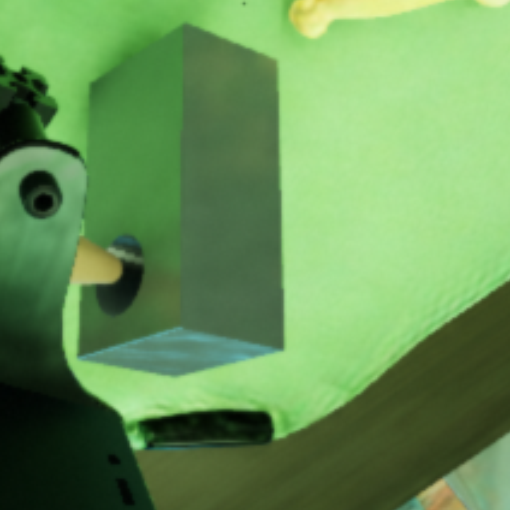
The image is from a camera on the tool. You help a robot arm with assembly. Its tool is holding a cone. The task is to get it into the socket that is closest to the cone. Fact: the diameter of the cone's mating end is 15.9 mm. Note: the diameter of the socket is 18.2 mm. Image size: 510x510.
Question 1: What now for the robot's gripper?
Swing the cone's back end 3 degrees farther from the camera, pivoting on its leading end. Shift the cone 3.6 mm farther from the camera. Then slide it straight in.
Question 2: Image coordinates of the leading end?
(119, 271)
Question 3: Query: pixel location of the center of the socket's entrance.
(119, 275)
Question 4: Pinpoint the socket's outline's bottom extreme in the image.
(109, 316)
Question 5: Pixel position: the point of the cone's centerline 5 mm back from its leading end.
(100, 266)
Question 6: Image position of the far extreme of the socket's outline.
(97, 269)
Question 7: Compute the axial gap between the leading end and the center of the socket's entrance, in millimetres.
2.5 mm
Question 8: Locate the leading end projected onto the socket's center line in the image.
(109, 272)
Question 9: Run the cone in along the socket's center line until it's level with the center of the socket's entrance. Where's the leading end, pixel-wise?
(128, 273)
